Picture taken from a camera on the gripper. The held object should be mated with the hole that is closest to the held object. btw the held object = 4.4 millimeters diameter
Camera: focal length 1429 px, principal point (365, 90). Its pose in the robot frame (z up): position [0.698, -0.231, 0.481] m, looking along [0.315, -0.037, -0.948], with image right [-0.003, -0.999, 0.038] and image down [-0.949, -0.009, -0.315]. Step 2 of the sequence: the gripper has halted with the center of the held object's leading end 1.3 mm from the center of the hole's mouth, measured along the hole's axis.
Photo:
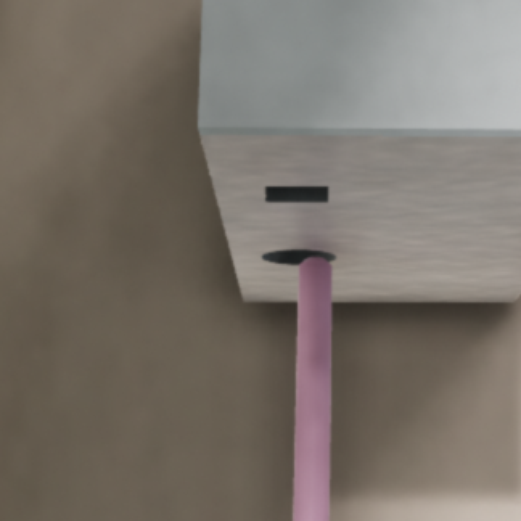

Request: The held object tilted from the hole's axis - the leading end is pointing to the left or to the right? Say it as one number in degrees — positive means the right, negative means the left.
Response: 1
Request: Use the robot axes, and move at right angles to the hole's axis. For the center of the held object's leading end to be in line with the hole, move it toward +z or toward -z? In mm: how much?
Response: -z, 4.3 mm
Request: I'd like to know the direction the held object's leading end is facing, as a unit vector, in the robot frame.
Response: [0.98, -0.01, -0.18]
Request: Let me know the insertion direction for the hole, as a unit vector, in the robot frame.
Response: [1.00, 0.00, 0.00]
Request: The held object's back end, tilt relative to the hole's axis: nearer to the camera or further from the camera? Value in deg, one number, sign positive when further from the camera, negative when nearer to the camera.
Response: -10
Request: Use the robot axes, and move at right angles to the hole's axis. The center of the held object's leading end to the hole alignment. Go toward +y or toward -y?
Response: +y
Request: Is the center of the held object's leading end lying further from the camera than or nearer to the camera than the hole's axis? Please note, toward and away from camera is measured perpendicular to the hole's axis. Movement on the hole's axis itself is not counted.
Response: nearer
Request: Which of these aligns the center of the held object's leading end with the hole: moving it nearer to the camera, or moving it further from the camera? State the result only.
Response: further
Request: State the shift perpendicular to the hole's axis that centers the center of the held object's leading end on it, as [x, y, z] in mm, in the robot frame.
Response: [0.0, 2.2, -4.3]
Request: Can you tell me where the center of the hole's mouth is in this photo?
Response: (299, 257)
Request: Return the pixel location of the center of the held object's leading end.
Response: (315, 260)
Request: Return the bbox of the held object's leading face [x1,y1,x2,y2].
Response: [299, 254, 332, 266]
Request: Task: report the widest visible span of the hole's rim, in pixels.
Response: 75 px
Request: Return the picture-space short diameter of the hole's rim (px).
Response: 15 px
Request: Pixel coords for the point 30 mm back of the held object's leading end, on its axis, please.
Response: (311, 490)
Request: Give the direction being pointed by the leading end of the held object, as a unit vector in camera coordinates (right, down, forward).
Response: [0.00, -0.88, 0.48]
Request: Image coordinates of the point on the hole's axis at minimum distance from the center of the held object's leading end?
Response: (299, 266)
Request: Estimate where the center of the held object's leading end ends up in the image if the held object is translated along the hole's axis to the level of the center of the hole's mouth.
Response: (315, 250)
